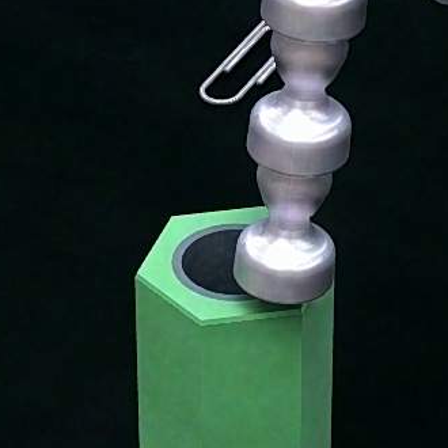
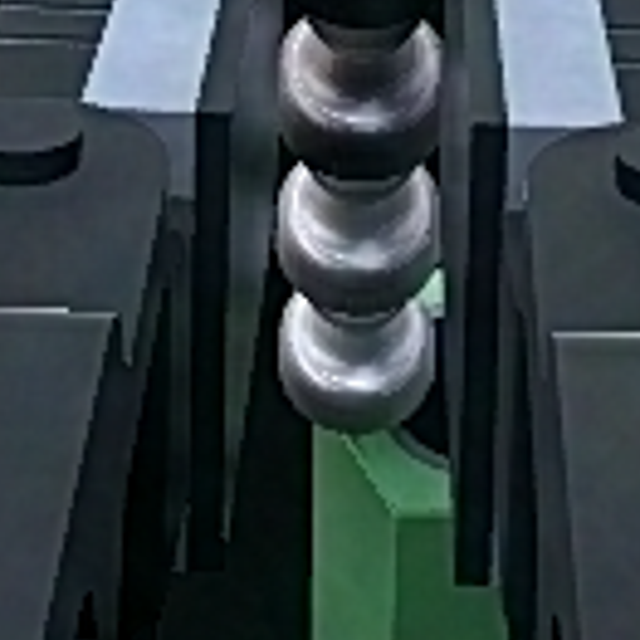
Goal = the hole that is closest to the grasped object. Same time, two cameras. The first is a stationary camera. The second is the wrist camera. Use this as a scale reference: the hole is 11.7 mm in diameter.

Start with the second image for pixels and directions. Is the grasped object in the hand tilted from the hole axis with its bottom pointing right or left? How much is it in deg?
0°
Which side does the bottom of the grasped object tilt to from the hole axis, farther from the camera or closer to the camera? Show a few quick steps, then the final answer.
Bottom at (356, 363)
30 mm back along its center line: (361, 122)
If it were straight, that would be at (361, 76)
The difference has a component of 43.9 px closer to the camera
At about 12.93 px/mm, that's 43.9 / 12.93 = 3.4 mm
Its upper end leans asin(3.4 / 30) = 7° that way, so its bottom points farther from the camera
So: Farther
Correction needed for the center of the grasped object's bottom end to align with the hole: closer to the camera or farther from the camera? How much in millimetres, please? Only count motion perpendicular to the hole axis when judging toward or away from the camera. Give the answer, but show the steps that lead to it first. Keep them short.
The second image: bottom at (356, 363), hole at (471, 385)
The first image: bottom at (282, 278), hole at (235, 261)
Let g be the gap along the axis, d the offset away from the second image's camera, and s the offset to the right in the second image
s ≈ -8.0 mm
In the second image it looks 0.8 mm out along the axis: 0.56 g + 0.83 d + 0.03 s = 0.8
In the first image it looks -1.8 mm out along the axis: 0.79 g - 0.36 d + 0.49 s = -1.8
Solving: g = 2.5 mm, d = -0.4 mm
So: 0.4 mm farther
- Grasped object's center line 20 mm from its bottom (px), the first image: (301, 117)
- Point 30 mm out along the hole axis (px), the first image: (234, 30)
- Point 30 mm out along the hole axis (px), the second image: (488, 103)
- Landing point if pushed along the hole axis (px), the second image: (356, 385)
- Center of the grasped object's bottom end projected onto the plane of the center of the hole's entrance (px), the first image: (282, 296)
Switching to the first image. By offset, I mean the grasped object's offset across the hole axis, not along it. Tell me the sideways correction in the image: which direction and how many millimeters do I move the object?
Left, 5.1 mm
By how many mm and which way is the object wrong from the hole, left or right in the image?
5.1 mm right
